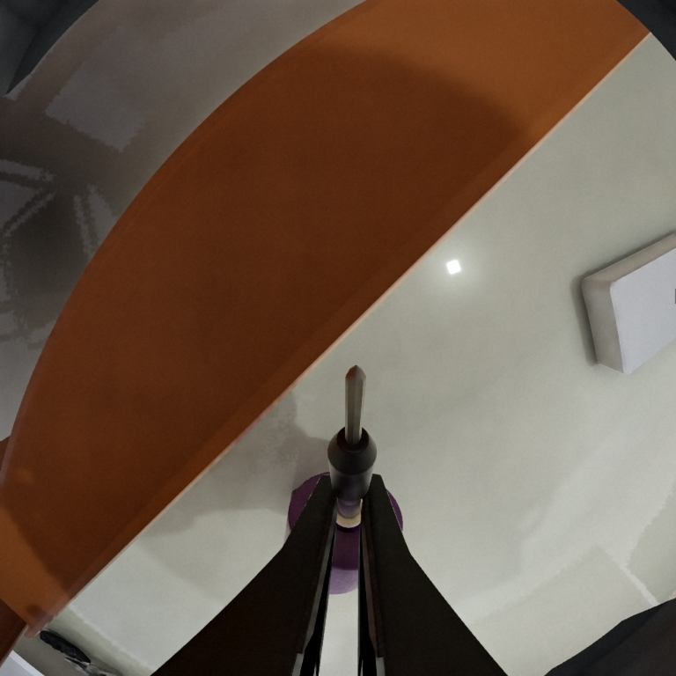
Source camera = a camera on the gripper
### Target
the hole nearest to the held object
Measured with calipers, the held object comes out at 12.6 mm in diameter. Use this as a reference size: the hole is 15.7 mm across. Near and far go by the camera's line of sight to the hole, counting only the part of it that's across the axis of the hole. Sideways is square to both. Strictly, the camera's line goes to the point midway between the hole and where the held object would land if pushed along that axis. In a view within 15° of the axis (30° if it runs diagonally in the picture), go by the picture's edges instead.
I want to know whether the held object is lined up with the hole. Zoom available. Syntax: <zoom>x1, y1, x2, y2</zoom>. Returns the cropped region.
<zoom>300, 440, 440, 580</zoom>
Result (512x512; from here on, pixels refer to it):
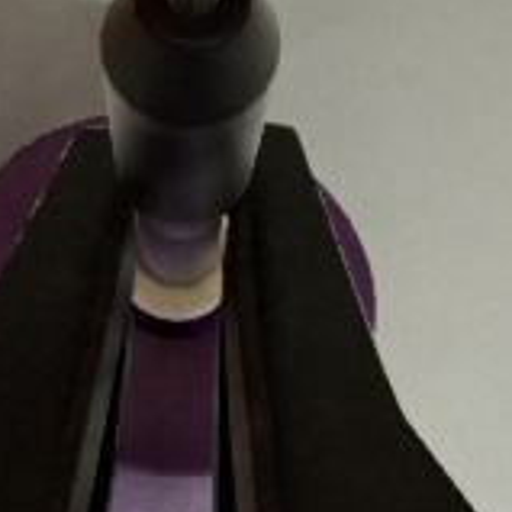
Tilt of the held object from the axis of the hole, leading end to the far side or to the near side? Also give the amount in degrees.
far side, 23 degrees
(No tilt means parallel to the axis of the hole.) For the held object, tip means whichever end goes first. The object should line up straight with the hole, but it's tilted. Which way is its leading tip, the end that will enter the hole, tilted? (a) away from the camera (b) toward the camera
a
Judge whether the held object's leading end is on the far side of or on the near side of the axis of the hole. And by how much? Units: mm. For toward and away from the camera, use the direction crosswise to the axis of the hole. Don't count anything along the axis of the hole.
near side, 0.1 mm
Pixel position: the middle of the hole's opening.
(173,278)
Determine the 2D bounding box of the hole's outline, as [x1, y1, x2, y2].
[103, 220, 241, 339]
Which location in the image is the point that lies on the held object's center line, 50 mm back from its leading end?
(183,176)
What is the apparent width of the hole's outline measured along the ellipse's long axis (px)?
139 px
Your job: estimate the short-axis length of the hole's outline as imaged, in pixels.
116 px
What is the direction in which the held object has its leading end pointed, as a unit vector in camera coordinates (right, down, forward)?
[0.02, 0.61, 0.79]
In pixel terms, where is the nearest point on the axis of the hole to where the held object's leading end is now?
(178,266)
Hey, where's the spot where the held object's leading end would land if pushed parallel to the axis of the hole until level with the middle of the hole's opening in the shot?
(172,278)
